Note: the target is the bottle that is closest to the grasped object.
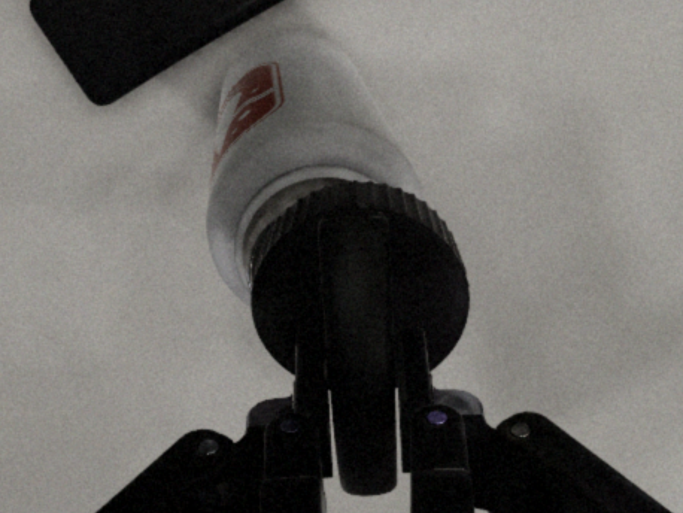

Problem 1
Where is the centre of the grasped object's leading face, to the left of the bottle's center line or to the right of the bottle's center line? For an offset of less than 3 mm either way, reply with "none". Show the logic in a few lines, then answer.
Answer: Leading end at (359, 273), bottle at (326, 271)
Gap along the axis ≈ 17.8 mm
Pushed straight on, it lands at (352, 249)
Its miss has a component of 30.5 px to the right
Scale that way ≈ 2.79 px/mm
Offset = 30.5 / 2.79 = 10.9 mm
Answer: right
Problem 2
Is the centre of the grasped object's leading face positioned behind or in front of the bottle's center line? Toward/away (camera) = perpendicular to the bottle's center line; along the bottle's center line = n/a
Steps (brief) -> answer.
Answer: Leading end at (359, 273), bottle at (326, 271)
Gap along the axis ≈ 17.8 mm
Pushed straight on, it lands at (352, 249)
Its miss has a component of 15.8 px toward the viewer
Scale that way ≈ 2.45 px/mm
Offset = 15.8 / 2.45 = 6.4 mm
Answer: in front
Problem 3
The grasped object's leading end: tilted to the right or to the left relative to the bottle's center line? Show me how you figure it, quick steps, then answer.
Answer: Leading end at (359, 273)
50 mm back along its center line: (361, 362)
If it were straight, that would be at (383, 359)
The difference has a component of 21.4 px to the left
At about 3.58 px/mm, that's 21.4 / 3.58 = 6.0 mm
Its tail end leans asin(6.0 / 50) = 7° that way, so its leading end points to the right
Answer: right
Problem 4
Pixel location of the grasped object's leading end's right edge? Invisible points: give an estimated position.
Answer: (459, 256)
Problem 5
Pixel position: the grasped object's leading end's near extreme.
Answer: (339, 181)
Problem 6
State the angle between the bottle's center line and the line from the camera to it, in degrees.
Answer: 29
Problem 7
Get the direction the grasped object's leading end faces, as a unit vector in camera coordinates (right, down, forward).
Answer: [0.00, -0.51, 0.86]
